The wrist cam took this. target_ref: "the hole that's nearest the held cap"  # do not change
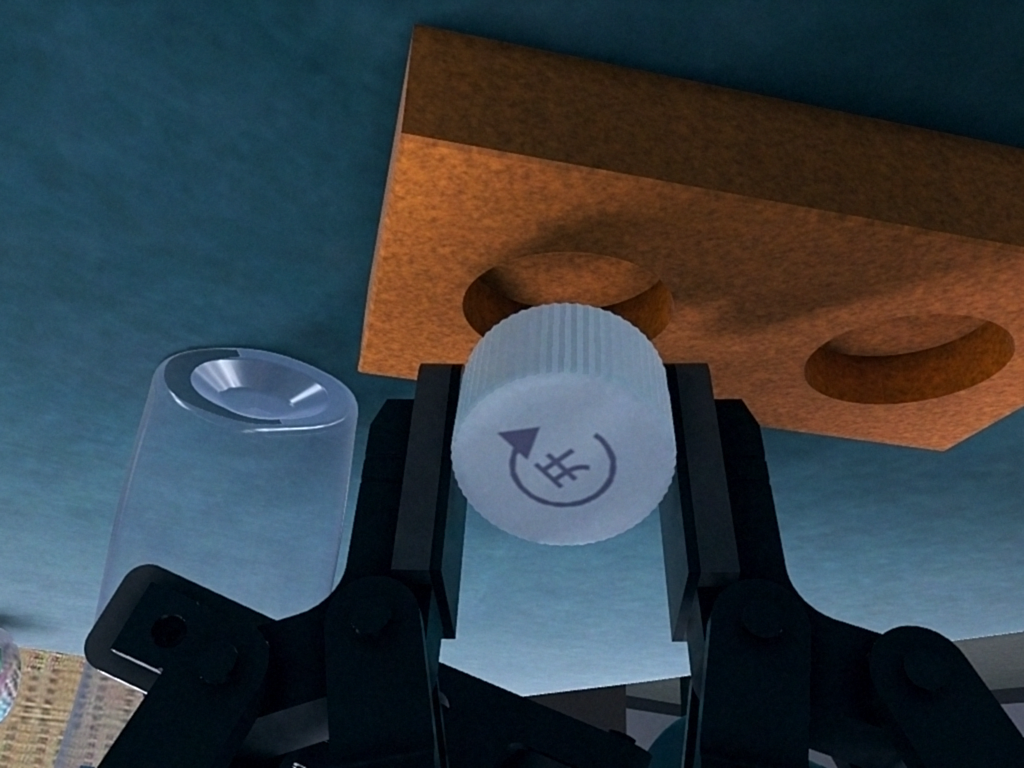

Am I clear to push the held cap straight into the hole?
Not yet. Tilt the held cap's back end 31° away from the camera, pivoting on its leading end. Shift the held cap 8.8 mm away from the camera. Then guide it straight in.
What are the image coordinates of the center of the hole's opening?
(567, 311)
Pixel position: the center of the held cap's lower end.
(564, 392)
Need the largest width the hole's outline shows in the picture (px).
211 px
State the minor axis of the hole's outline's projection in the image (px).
108 px
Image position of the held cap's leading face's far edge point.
(562, 472)
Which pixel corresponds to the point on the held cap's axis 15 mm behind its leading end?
(563, 451)
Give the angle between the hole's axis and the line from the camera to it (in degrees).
59°
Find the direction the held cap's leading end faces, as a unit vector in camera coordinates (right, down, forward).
[0.06, -0.55, 0.83]
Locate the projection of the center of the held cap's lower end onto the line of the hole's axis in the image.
(565, 415)
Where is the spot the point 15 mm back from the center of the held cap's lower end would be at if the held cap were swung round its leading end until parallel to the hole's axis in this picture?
(562, 483)
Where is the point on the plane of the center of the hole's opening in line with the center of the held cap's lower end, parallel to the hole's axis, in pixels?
(566, 284)
